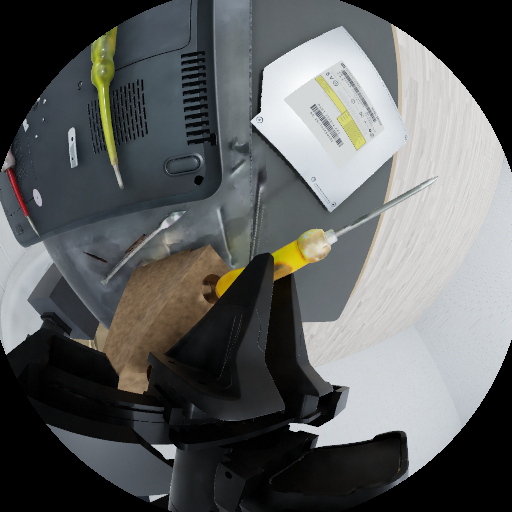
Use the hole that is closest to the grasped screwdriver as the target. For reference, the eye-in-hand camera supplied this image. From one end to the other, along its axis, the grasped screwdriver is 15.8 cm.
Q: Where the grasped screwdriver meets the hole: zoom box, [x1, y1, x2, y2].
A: [180, 200, 320, 340]
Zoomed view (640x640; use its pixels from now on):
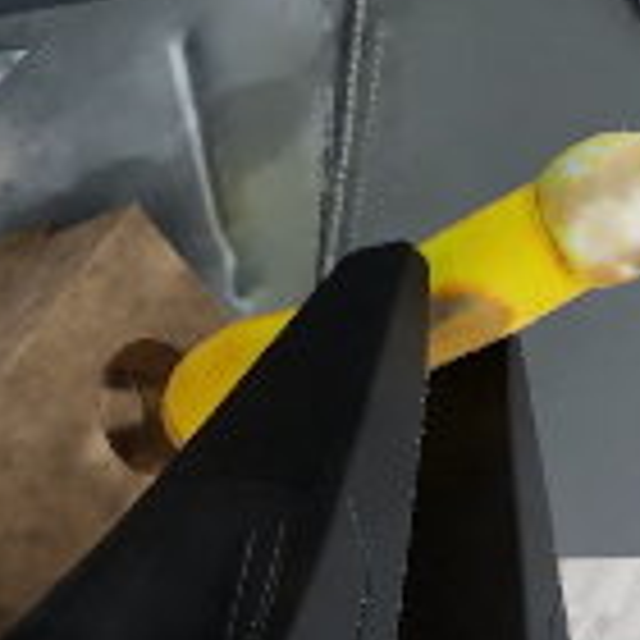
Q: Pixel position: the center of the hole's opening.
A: (157, 407)
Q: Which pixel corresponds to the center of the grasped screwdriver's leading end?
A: (189, 424)
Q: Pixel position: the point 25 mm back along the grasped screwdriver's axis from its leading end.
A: (307, 367)
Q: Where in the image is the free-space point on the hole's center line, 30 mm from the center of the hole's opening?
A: (289, 393)
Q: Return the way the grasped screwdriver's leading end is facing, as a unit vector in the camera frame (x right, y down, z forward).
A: [-0.77, 0.44, 0.47]
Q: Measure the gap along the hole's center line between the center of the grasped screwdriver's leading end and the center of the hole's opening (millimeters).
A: 7
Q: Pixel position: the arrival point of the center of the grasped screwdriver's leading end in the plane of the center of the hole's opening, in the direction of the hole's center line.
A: (163, 426)
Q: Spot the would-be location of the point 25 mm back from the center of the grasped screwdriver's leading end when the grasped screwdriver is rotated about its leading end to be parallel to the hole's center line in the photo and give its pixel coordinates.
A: (305, 415)
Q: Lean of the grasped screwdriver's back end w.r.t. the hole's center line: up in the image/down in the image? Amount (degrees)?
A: 16° up
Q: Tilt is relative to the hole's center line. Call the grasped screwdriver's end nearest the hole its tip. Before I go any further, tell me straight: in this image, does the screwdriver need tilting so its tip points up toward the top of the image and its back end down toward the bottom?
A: Yes
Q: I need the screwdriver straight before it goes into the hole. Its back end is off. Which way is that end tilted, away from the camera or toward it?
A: Away from the camera.
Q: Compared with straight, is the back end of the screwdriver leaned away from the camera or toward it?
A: Away from the camera
